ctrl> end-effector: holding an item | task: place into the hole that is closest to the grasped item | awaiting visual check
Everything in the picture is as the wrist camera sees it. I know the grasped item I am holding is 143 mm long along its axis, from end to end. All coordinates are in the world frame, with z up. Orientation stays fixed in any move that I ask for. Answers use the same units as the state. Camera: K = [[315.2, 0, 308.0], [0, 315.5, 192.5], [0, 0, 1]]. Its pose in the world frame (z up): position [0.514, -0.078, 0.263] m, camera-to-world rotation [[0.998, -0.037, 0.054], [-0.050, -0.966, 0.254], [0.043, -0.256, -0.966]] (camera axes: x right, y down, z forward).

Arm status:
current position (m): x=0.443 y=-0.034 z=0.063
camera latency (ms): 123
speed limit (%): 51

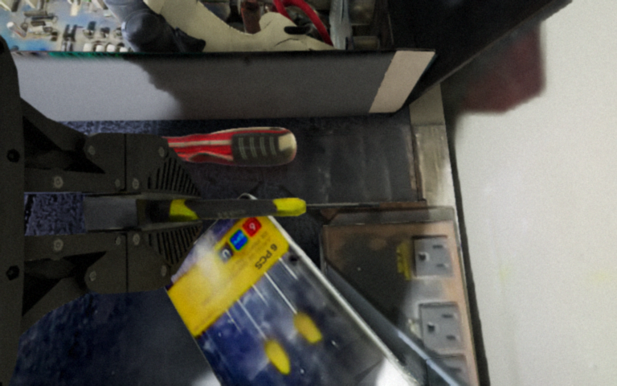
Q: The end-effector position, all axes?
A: x=0.443 y=-0.034 z=0.063
